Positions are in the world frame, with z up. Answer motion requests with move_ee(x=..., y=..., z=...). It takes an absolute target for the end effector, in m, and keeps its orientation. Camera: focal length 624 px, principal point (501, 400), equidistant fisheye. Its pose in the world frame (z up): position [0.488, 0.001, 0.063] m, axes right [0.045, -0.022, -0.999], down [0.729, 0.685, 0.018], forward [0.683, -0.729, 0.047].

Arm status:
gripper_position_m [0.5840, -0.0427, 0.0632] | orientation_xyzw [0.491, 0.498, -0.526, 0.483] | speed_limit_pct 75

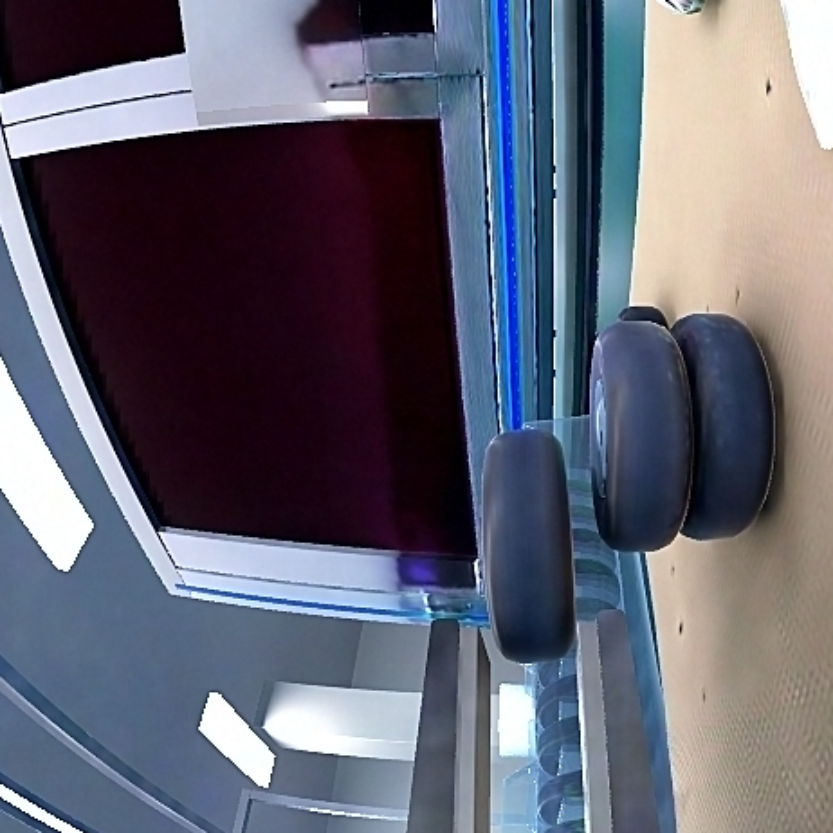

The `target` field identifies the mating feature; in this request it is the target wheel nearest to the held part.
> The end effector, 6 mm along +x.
move_ee(x=0.5900, y=-0.0427, z=0.0632)
